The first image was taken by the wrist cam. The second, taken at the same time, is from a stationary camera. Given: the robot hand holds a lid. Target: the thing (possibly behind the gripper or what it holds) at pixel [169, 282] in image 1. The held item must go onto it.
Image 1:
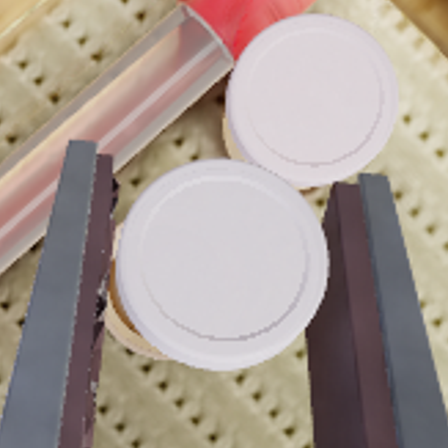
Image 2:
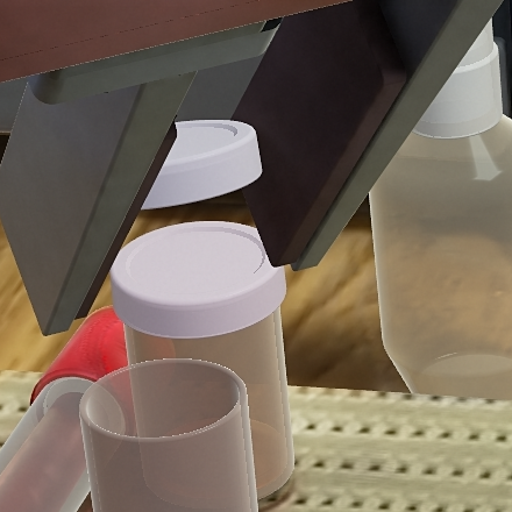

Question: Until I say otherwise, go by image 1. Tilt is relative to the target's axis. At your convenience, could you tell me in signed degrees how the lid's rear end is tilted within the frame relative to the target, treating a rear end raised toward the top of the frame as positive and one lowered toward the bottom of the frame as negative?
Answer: +13°
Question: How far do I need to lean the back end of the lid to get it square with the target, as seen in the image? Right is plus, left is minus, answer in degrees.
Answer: -4°
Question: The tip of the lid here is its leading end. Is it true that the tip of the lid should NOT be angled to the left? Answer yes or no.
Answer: yes
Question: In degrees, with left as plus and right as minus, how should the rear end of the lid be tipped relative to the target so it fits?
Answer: +4°
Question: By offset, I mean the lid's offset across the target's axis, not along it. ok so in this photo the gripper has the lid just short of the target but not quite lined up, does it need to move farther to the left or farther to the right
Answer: farther to the left
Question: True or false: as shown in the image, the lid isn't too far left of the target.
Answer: True
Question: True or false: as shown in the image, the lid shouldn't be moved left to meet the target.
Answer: False
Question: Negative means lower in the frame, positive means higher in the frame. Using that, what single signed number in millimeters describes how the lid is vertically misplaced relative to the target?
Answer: +1 mm
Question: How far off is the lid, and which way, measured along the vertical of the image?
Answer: 1 mm toward the top
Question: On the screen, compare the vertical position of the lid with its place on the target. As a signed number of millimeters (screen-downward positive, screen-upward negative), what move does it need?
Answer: +1 mm
